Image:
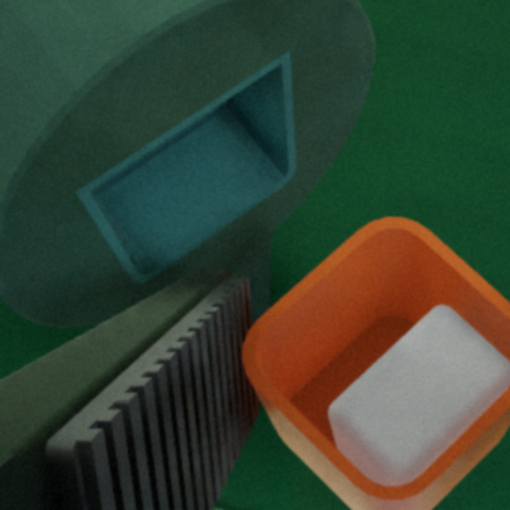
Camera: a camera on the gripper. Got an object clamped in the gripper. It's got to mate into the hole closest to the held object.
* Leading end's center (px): (319, 320)
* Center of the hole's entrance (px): (204, 182)
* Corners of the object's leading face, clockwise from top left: (235, 338), (380, 210), (382, 306), (270, 408)
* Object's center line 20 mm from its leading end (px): (409, 405)
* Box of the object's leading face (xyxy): [235, 210, 382, 408]
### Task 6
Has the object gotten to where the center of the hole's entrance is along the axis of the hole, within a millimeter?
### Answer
No
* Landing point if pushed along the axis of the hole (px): (199, 174)
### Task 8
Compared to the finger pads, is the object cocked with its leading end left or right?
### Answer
Left
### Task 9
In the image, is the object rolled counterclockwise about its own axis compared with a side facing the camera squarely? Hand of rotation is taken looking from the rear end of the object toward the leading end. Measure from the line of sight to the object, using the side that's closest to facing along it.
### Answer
No
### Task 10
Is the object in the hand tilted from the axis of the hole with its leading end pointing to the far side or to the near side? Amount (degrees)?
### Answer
Far side, 6°
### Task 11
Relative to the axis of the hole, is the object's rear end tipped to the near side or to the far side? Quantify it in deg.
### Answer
Near side, 6°
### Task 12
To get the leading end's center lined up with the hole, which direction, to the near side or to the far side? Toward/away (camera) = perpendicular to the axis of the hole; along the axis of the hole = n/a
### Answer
Far side
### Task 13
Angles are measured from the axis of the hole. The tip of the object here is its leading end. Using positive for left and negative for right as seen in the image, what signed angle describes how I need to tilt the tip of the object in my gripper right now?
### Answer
-7°
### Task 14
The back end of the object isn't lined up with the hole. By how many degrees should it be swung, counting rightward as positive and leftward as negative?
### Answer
-7°
